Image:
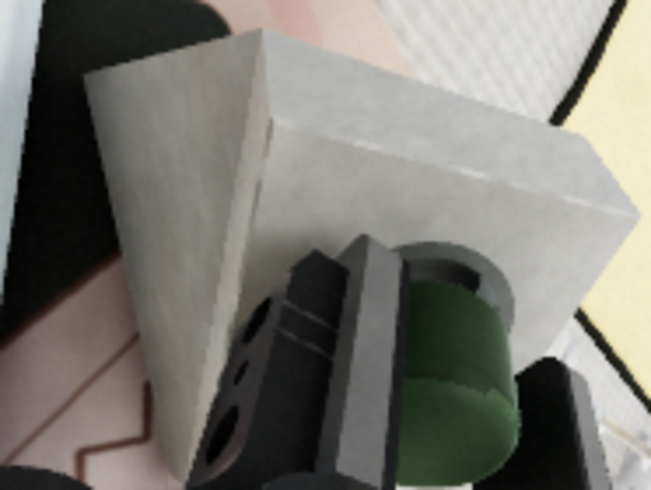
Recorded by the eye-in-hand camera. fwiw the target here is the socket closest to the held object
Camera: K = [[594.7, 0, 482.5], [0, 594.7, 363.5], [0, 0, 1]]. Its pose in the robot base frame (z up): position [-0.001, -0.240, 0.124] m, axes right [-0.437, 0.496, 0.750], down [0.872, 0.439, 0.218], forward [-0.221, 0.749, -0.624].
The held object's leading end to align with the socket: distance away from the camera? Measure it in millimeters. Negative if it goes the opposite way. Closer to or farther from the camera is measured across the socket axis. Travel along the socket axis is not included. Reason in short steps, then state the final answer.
Leading end at (420,345), socket at (415,329)
Gap along the axis ≈ 5.1 mm
Pushed straight in, it lands at (414,323)
Its miss has a component of 6.4 px toward the camera
Scale that way ≈ 3.98 px/mm
Offset = 6.4 / 3.98 = 1.6 mm
Answer: 1.6
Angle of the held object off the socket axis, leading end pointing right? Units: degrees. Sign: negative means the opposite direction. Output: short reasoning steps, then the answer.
Leading end at (420,345)
20 mm back along its center line: (417,447)
If it were straight, that would be at (447,445)
The difference has a component of 29.0 px left
At about 6.97 px/mm, that's 29.0 / 6.97 = 4.2 mm
Its rear end leans asin(4.2 / 20) = 12° that way, so its leading end points right
Answer: 12
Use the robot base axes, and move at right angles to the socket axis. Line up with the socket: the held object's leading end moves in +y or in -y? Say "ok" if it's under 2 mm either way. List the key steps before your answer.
Move right ≈ -0.1 mm, along [-0.67, 0.43, 0.61]
Move away from the camera ≈ 1.6 mm, along [0.32, 0.90, -0.29]
y: -0.1 × 0.43 + 1.6 × 0.9 = 1.4 mm
Answer: ok
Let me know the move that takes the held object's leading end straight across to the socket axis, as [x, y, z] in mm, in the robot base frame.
[0.6, 1.4, -0.5]
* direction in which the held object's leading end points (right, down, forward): [-0.05, -0.76, 0.65]
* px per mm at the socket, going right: 5.8
